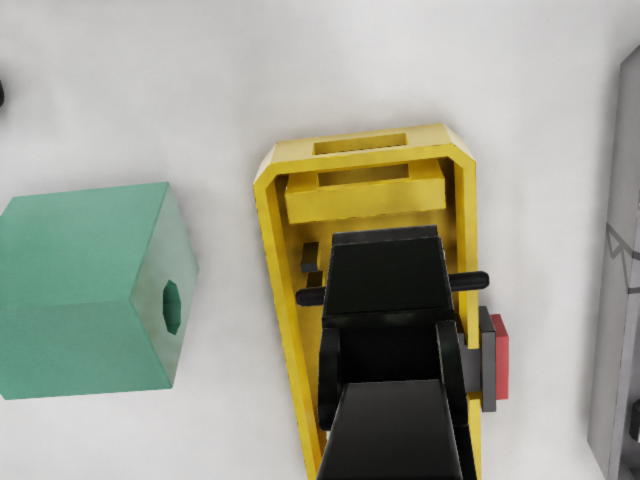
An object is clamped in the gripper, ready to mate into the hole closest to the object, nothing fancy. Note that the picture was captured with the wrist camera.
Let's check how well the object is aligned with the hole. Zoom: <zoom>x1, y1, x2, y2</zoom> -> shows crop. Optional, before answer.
<zoom>130, 200, 400, 470</zoom>
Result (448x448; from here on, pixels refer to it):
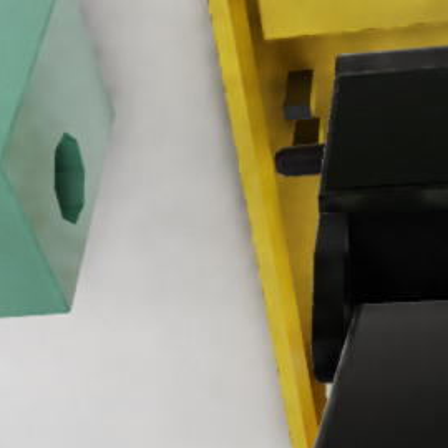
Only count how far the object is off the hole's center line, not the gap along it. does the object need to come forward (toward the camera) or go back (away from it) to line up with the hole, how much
back, 2.4 mm
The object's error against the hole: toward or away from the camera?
Toward
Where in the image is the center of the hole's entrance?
(70, 178)
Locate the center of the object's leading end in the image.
(275, 163)
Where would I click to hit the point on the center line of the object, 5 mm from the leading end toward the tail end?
(300, 160)
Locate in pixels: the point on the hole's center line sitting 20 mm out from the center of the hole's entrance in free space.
(166, 170)
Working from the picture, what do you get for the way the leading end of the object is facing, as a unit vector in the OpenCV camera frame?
[-0.99, 0.11, 0.09]
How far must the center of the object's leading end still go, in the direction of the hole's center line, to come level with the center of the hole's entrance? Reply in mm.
42.6 mm
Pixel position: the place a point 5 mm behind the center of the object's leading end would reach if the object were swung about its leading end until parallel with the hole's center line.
(300, 161)
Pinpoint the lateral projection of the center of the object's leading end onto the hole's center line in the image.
(277, 161)
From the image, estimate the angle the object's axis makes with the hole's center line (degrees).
1
